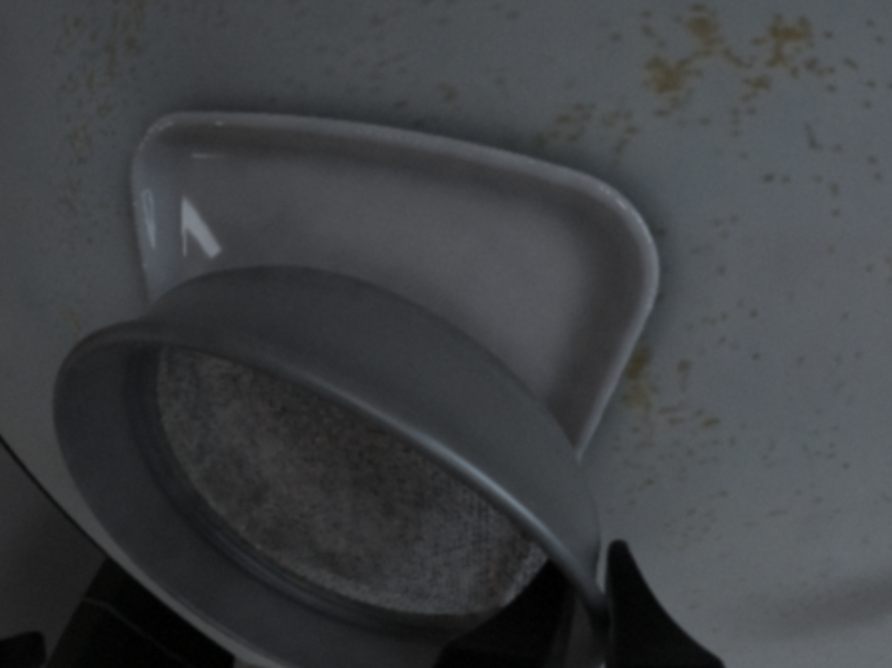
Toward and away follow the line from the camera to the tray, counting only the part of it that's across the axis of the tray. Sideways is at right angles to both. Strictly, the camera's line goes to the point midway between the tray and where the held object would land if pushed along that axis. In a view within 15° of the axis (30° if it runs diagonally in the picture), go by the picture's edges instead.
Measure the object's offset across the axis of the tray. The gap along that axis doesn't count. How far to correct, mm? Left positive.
12 mm
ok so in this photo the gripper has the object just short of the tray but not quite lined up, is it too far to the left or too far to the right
too far to the right
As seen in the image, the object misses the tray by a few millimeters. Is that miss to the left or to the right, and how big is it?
To the right, 12 mm
